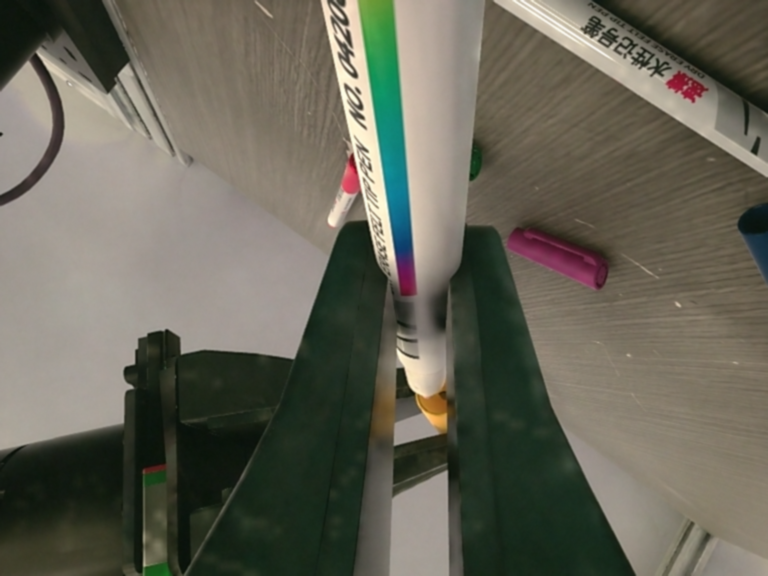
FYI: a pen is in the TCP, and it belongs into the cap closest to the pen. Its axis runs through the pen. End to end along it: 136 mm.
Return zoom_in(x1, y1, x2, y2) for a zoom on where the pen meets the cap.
zoom_in(350, 340, 460, 450)
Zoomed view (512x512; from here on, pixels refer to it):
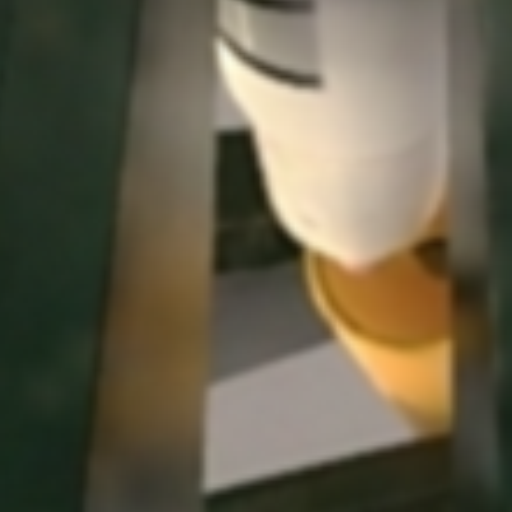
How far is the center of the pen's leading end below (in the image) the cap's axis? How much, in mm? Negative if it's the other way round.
0.4
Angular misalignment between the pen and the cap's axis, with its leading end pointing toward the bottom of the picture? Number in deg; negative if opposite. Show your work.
Leading end at (360, 255)
30 mm back along its center line: (350, 84)
If it were straight, that would be at (254, 104)
The difference has a component of 16.8 px toward the top of the picture
At about 23.94 px/mm, that's 16.8 / 23.94 = 0.7 mm
Its rear end leans asin(0.7 / 30) = 1° that way, so its leading end points toward the bottom of the picture
Final answer: 1
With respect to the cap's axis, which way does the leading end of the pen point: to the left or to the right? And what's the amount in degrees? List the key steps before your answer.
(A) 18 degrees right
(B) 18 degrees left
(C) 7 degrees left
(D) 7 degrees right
Leading end at (360, 255)
30 mm back along its center line: (350, 84)
If it were straight, that would be at (254, 104)
The difference has a component of 95.4 px to the right
At about 24.35 px/mm, that's 95.4 / 24.35 = 3.9 mm
Its rear end leans asin(3.9 / 30) = 7° that way, so its leading end points to the left
Final answer: C
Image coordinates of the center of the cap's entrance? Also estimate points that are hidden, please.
(409, 250)
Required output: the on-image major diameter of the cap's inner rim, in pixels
179
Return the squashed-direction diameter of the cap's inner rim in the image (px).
174
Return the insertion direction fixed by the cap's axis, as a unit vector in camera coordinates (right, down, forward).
[0.21, 0.37, 0.90]
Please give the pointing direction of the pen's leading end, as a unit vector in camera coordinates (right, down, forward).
[0.08, 0.40, 0.91]
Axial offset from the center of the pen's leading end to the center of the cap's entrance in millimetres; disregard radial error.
Hard to tell from nearly end-on: about 0 to 7 mm. A look from the side would help.
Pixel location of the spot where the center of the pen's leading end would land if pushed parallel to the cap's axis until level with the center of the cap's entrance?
(364, 260)
